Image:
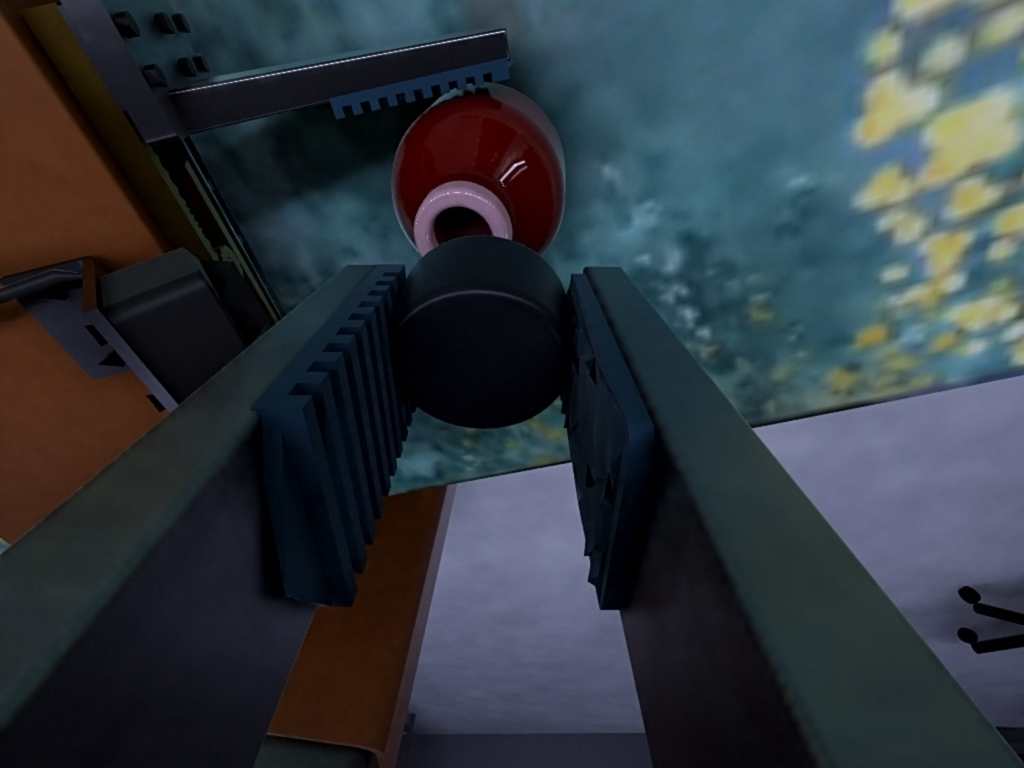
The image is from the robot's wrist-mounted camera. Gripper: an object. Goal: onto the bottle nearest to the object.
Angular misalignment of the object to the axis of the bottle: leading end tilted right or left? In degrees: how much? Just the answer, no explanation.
Left, 5 degrees

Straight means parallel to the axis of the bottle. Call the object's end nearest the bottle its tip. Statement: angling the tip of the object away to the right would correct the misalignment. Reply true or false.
true

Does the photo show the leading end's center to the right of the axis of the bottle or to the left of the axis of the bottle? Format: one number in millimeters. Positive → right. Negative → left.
8

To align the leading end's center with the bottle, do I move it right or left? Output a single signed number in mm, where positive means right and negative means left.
-8

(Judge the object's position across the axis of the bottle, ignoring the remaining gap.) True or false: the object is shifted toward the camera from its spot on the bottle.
True

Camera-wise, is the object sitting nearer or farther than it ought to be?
nearer

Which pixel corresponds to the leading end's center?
[484, 312]

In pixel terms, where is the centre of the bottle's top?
[460, 240]

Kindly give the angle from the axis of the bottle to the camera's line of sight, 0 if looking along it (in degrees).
26 degrees

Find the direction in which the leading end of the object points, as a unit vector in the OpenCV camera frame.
[0.01, -0.67, 0.75]

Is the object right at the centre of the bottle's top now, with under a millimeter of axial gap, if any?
No

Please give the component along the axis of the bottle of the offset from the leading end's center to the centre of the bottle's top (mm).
36 mm

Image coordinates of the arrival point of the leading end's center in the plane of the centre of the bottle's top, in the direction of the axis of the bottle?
[507, 223]
